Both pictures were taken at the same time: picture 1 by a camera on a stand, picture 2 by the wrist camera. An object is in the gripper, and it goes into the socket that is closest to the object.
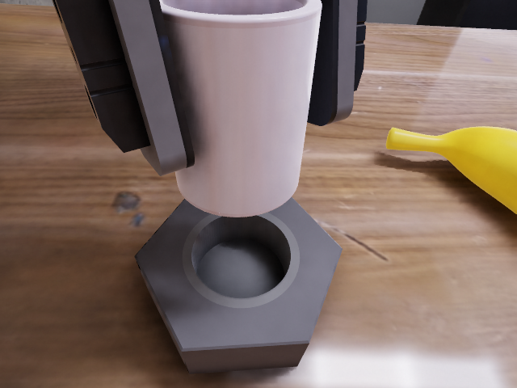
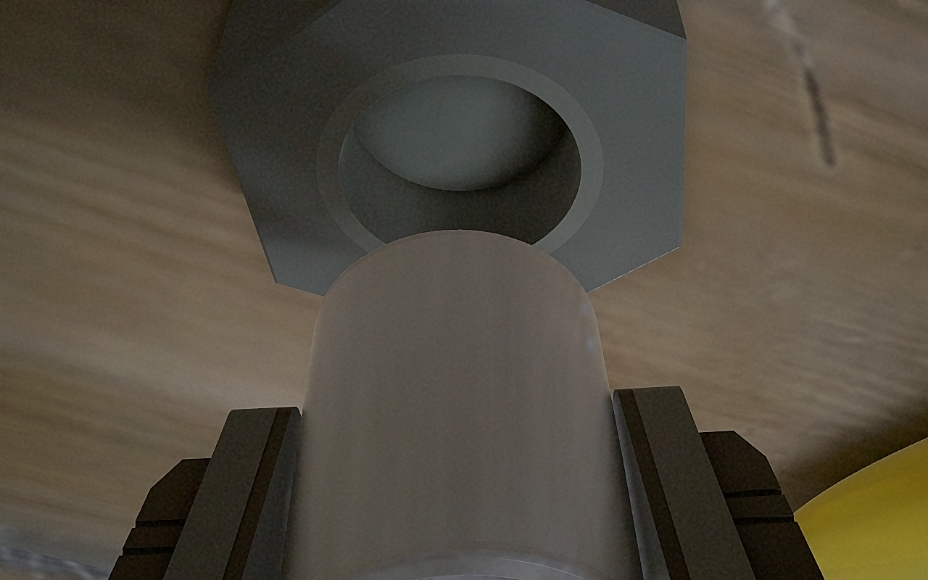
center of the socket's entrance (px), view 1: x=241, y=251
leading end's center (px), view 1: x=238, y=175
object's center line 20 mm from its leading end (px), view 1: x=237, y=110
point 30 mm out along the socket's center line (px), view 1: x=244, y=194
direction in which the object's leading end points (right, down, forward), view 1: [-0.02, 0.76, 0.65]
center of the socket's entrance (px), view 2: x=459, y=176
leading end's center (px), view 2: x=456, y=342
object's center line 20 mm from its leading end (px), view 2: x=459, y=469
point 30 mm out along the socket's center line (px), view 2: x=459, y=330
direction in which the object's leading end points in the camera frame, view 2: [-0.02, -0.63, 0.78]
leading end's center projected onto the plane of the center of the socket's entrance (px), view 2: x=457, y=159
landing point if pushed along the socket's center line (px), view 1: x=237, y=245

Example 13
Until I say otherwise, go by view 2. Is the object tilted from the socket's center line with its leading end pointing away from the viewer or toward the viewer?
away

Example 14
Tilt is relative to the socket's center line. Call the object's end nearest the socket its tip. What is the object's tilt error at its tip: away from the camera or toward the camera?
The tip is off by 6.7° away from the camera.

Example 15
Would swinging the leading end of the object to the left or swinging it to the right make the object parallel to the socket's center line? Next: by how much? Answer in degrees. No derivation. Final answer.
right, 1.1°

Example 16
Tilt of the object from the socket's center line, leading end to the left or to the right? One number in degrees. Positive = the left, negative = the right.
1.1

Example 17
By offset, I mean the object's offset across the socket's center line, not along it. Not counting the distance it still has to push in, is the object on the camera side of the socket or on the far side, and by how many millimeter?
On the camera side, 3.2 mm.

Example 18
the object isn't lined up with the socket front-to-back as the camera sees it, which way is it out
forward, toward the camera

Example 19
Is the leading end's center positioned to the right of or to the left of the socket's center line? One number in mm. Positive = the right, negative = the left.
-0.4

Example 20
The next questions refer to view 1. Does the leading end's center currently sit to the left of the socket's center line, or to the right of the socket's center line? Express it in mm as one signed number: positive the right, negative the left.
-1.7

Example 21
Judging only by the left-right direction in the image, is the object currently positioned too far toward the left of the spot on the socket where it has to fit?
Yes
